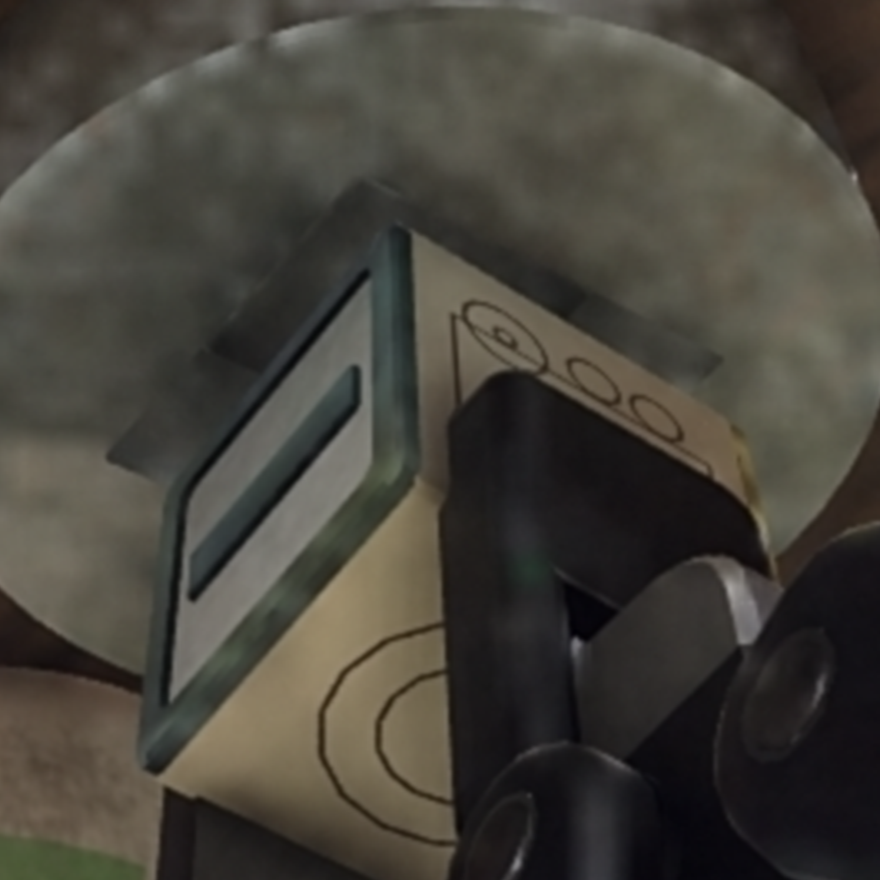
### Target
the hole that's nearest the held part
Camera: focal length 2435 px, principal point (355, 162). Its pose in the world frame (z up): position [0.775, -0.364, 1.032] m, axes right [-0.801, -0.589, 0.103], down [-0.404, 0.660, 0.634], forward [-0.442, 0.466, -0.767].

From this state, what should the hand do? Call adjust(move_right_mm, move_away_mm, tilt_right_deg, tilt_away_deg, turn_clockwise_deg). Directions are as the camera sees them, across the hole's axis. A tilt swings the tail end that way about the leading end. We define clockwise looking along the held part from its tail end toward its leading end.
adjust(-2.0, -0.1, 4, 11, 1)
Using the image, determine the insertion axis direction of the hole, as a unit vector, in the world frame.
[0.00, 0.00, -1.00]
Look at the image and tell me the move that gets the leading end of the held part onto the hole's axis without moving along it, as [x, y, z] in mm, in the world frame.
[1.5, 1.4, 0.0]
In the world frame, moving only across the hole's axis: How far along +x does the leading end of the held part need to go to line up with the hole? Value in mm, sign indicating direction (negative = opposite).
1.5
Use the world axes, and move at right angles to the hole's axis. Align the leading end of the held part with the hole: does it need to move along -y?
No
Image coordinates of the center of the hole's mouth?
(414, 408)
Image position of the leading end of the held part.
(451, 459)
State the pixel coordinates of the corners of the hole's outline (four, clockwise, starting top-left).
(358, 173), (727, 358), (461, 608), (101, 459)
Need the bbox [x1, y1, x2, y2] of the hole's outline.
[101, 173, 727, 608]
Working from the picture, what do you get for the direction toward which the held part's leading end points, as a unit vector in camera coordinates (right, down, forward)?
[0.00, -0.49, 0.87]
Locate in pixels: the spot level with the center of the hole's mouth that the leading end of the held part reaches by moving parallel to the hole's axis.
(441, 405)
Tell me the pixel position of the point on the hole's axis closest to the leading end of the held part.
(423, 463)
